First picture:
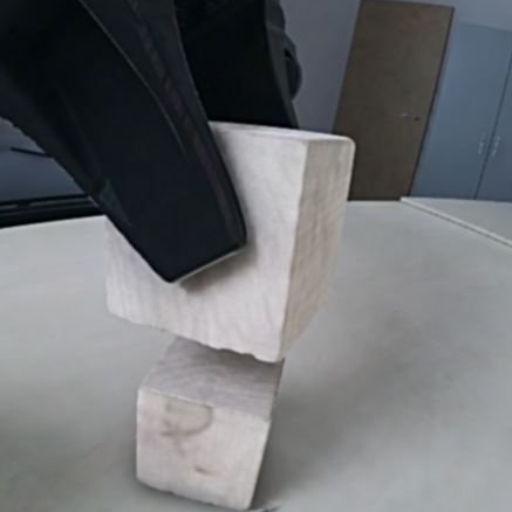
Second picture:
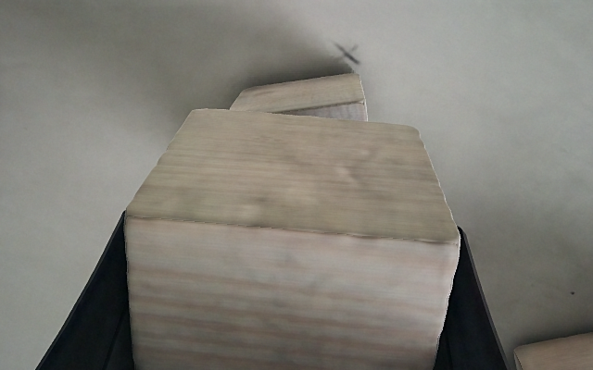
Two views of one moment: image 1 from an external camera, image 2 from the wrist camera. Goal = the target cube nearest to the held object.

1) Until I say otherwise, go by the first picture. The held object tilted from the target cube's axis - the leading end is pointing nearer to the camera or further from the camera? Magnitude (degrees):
nearer, 1.3°
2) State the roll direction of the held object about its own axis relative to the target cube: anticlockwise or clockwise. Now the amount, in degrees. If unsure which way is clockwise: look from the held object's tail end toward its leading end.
clockwise, 13.1°
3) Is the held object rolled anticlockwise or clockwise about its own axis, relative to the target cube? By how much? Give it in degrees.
clockwise, 13.1°
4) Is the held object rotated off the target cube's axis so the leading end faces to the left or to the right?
right
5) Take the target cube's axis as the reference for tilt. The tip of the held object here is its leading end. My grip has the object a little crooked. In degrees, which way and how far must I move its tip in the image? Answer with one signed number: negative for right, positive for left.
4.5°
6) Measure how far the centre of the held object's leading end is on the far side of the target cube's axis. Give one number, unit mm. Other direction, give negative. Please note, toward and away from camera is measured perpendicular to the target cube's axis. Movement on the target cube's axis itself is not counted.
0
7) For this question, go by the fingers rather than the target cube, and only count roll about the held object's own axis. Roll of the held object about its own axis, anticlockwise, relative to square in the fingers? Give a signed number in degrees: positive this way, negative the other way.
-1.0
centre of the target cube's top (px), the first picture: (219, 368)
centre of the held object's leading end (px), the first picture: (228, 304)
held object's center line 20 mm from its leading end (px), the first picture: (233, 236)
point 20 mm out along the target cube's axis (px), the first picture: (228, 310)
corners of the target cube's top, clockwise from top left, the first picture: (178, 326), (287, 352), (271, 420), (137, 386)
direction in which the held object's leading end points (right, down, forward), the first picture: [-0.11, 0.89, 0.45]
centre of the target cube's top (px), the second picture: (302, 178)
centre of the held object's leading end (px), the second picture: (297, 211)
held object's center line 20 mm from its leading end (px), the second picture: (292, 258)
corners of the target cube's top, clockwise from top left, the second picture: (220, 119), (365, 99), (381, 233), (247, 248)
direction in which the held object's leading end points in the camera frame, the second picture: [0.06, -0.44, 0.90]
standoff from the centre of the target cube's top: 22 mm
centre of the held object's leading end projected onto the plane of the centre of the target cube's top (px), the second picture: (302, 179)
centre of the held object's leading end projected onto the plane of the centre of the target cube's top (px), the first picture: (218, 367)
